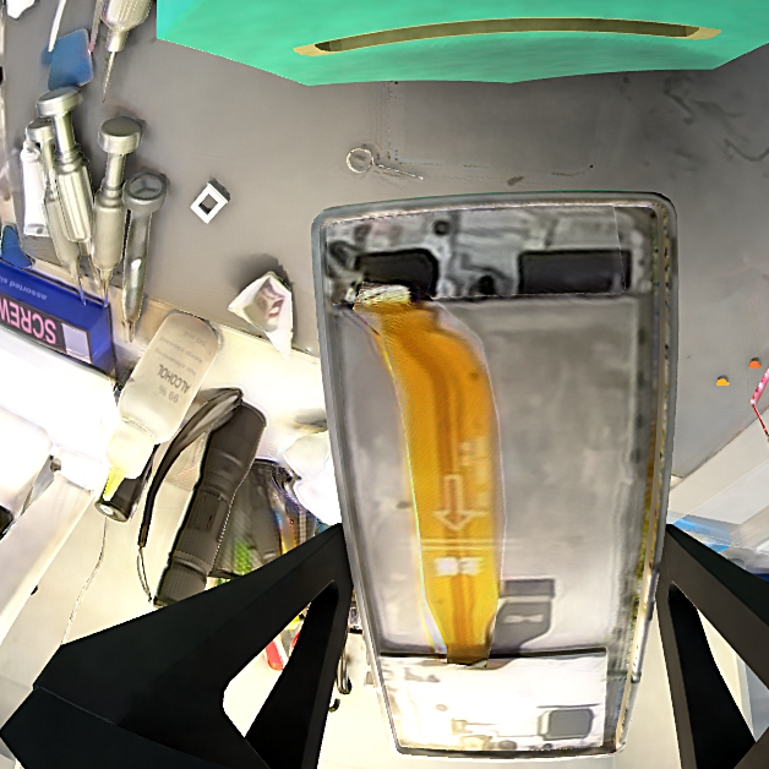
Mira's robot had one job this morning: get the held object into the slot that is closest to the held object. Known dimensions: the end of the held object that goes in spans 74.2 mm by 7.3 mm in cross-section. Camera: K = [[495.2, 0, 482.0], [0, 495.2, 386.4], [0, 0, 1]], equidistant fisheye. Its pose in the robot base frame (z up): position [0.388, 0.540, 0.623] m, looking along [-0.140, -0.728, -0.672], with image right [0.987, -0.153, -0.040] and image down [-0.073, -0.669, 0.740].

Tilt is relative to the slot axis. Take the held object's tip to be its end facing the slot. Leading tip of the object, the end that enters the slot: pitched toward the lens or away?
Away
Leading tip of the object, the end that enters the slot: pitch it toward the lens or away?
Toward the lens
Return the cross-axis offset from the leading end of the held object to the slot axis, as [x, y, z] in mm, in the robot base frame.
[4.6, -0.5, -0.2]
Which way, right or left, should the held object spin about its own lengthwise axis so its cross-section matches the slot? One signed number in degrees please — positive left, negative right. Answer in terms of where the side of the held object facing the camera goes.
1
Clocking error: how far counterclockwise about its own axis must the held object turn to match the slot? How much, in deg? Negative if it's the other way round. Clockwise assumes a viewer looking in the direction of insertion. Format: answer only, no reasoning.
1
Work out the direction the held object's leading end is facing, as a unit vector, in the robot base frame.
[0.06, 0.83, -0.56]
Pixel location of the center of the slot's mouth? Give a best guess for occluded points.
(505, 25)
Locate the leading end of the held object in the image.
(490, 191)
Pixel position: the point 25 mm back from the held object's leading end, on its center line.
(496, 316)
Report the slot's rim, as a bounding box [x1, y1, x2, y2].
[317, 17, 699, 50]
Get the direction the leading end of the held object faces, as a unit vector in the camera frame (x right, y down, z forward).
[-0.04, -0.97, -0.23]
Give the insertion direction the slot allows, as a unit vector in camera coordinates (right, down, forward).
[-0.05, -0.91, -0.40]
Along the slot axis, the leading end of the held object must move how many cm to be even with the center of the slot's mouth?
3.4 cm
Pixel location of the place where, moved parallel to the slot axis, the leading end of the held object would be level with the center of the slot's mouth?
(481, 26)
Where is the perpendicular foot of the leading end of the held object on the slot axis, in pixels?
(514, 190)
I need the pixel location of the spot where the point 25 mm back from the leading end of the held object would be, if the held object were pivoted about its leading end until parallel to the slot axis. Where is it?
(496, 312)
